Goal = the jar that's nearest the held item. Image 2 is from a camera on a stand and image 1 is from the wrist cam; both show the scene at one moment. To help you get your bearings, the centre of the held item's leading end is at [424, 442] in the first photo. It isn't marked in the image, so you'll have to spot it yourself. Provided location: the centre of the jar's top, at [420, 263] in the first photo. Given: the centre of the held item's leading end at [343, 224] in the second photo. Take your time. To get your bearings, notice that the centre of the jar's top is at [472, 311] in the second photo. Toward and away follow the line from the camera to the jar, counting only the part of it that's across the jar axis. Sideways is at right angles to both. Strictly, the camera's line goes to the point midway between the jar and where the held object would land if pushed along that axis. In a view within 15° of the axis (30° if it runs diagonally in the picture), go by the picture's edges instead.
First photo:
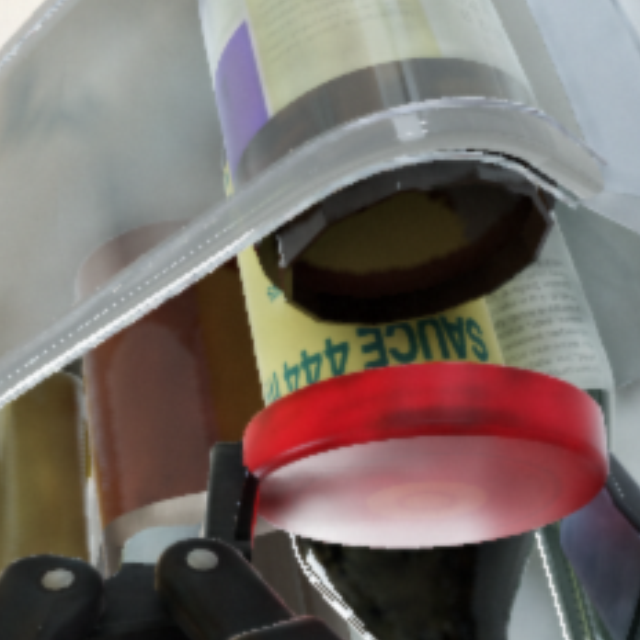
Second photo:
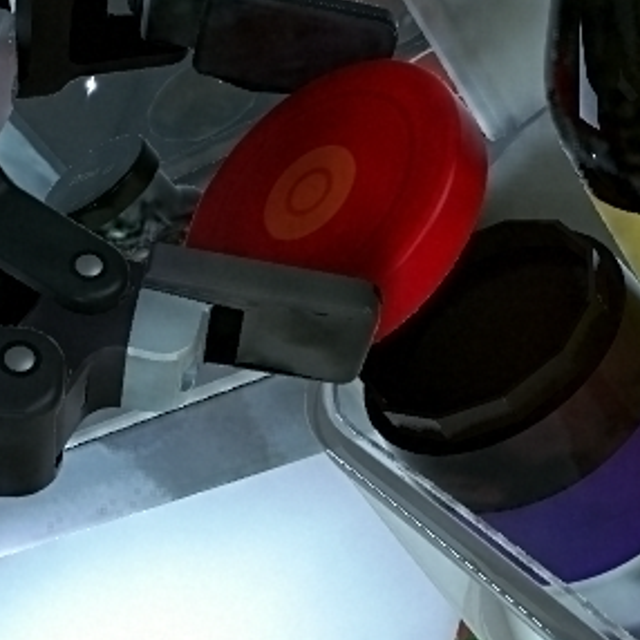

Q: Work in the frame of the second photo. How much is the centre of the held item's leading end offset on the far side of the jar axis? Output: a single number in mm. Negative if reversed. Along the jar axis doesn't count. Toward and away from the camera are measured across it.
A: -6.4

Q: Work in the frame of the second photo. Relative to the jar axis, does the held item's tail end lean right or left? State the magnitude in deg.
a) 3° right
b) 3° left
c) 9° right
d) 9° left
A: d

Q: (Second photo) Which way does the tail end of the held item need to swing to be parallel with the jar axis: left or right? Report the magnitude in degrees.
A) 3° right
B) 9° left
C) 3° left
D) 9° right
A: D

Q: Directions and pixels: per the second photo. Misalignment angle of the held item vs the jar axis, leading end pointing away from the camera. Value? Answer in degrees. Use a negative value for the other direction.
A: +9

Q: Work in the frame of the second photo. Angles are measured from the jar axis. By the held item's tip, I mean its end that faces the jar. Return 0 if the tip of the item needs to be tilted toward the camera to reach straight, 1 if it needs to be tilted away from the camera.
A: 0
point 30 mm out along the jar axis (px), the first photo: [460, 400]
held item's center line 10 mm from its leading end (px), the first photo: [426, 496]
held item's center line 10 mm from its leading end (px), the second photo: [312, 194]
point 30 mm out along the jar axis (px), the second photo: [404, 210]
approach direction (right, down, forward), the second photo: [0.48, 0.68, 0.55]
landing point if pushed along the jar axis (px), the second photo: [439, 356]
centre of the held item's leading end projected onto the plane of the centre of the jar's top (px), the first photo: [373, 254]
